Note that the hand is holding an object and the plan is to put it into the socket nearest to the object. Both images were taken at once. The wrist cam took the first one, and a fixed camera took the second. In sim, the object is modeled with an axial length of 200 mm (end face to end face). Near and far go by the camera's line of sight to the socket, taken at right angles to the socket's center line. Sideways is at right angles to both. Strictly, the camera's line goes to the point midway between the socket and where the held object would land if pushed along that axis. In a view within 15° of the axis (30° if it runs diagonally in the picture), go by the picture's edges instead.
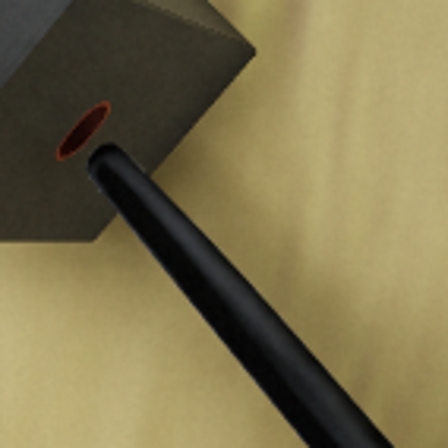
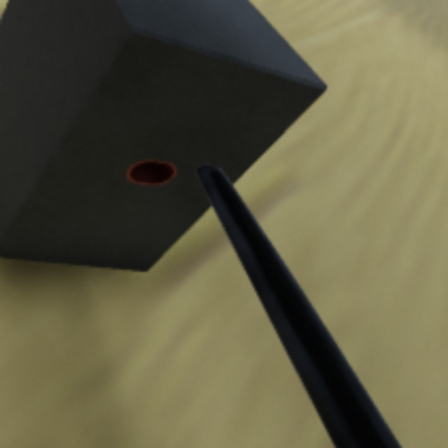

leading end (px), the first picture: (95, 150)
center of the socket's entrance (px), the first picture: (83, 131)
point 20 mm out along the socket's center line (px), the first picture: (207, 260)
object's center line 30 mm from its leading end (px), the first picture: (283, 374)
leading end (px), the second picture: (206, 167)
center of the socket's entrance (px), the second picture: (151, 173)
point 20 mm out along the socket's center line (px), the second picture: (205, 287)
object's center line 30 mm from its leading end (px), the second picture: (327, 380)
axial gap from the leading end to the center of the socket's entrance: 5.7 mm
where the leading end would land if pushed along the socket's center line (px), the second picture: (190, 139)
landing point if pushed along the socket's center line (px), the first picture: (58, 112)
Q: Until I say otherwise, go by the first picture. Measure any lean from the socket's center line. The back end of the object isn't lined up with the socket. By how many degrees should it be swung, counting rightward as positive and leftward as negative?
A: +3°
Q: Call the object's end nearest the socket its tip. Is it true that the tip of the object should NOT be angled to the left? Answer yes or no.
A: no
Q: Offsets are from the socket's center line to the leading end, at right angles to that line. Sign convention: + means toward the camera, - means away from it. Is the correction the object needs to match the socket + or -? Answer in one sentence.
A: The correction is -.
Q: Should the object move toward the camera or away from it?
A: away
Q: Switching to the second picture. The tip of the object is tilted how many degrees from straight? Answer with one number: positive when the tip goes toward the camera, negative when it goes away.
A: -3°
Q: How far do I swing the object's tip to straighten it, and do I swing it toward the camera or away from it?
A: 3°, toward the camera
